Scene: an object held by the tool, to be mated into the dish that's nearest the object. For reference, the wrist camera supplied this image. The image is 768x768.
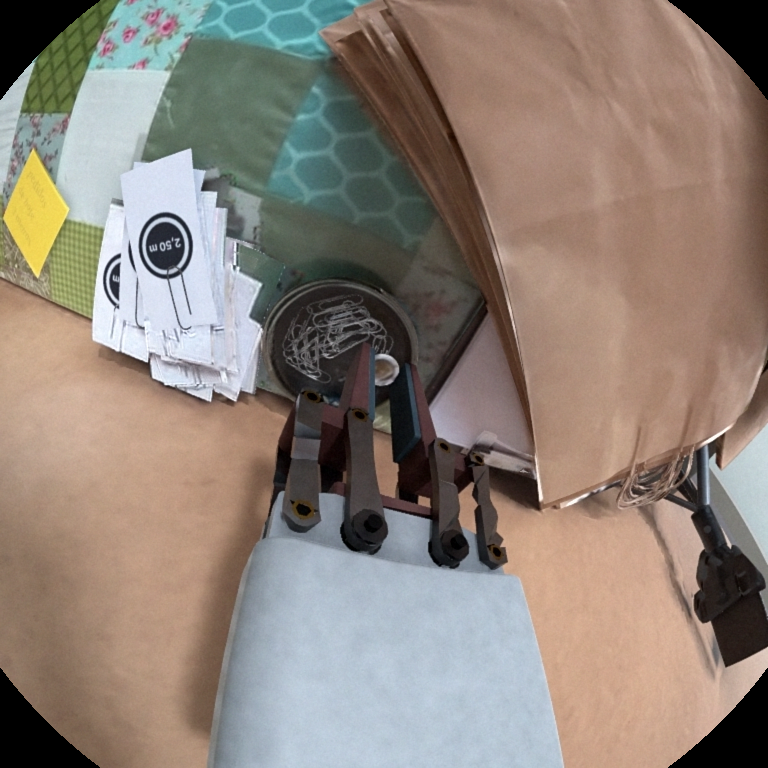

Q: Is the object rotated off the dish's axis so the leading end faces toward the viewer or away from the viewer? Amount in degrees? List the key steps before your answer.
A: If it were straight, the object would be seen about 33° from end-on
It's seen about 32° from end-on
Its rear end leans 33 - 32 = 1° toward the viewer, so its leading end points away from the viewer
Answer: Away, 1°
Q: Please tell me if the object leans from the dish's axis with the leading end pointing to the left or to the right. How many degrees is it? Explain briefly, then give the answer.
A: Leading end at (381, 369)
10 mm back along its center line: (381, 379)
If it were straight, that would be at (381, 379)
The difference has a component of 0.2 px to the left
At about 1.84 px/mm, that's 0.2 / 1.84 = 0.1 mm
Its rear end leans asin(0.1 / 10) = 1° that way, so its leading end points to the right
Answer: Right, 1°
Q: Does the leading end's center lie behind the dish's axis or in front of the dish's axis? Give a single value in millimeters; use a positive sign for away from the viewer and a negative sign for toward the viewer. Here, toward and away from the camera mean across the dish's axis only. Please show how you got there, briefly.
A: Leading end at (381, 369), dish at (338, 355)
Gap along the axis ≈ 3.2 mm
Pushed straight in, it lands at (381, 366)
Its miss has a component of 7.6 px away from the viewer
Scale that way ≈ 1.49 px/mm
Offset = 7.6 / 1.49 = 5.1 mm
Answer: 5.1
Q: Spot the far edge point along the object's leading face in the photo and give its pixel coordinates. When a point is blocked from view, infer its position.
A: (379, 383)
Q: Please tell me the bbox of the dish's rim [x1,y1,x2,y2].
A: [265, 282, 414, 413]
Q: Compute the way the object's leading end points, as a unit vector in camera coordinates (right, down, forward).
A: [-0.02, -0.56, 0.83]
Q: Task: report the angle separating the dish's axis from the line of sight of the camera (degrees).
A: 31°
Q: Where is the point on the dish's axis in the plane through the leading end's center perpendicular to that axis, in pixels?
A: (338, 358)
